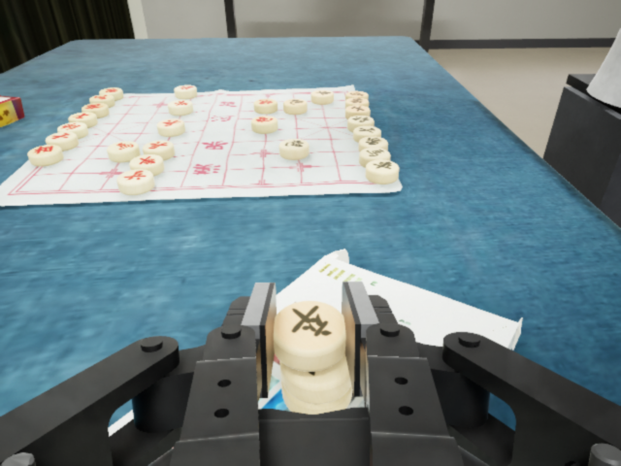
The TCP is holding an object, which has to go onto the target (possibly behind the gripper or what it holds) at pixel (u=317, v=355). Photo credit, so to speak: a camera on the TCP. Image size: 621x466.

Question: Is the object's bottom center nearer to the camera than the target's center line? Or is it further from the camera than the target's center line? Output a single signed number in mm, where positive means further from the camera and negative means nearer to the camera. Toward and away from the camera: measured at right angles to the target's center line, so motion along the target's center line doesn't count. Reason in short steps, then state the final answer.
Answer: Bottom at [309, 344], target at [317, 355]
Gap along the axis ≈ 2.2 mm
Pushed straight on, it lands at [309, 349]
Its miss has a component of 6.4 px further from the camera
Scale that way ≈ 2.24 px/mm
Offset = 6.4 / 2.24 = 2.9 mm
So: 2.9
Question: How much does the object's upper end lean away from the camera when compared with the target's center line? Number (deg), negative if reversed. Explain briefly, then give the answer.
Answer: If it were straight, the object would be seen about 43° from end-on
It's seen about 44° from end-on
Its upper end leans 44 - 43 = 1° further from the camera, so its bottom points nearer to the camera
So: 1
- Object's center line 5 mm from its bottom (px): [309, 334]
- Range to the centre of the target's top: 16.0 cm
